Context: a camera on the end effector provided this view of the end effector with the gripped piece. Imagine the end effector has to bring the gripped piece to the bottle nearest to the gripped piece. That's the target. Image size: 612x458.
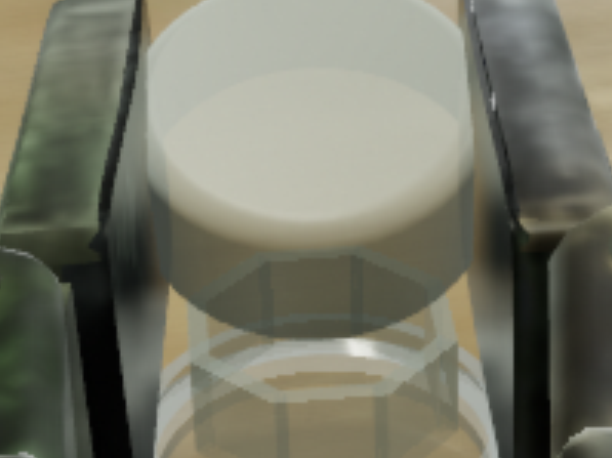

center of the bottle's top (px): (319, 319)
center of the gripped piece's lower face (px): (314, 196)
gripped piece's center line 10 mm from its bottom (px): (309, 102)
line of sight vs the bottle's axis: 55 degrees
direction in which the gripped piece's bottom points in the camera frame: [0.03, 0.72, 0.70]
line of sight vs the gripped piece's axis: 40 degrees
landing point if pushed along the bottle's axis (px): (317, 282)
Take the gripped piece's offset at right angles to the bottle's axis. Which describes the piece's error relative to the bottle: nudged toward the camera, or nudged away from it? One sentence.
It's nudged away from the camera.
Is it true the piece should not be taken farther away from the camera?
Yes
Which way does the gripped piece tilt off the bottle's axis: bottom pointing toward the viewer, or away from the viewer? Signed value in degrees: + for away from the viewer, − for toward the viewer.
19
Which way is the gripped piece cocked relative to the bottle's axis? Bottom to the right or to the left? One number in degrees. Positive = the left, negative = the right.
-1
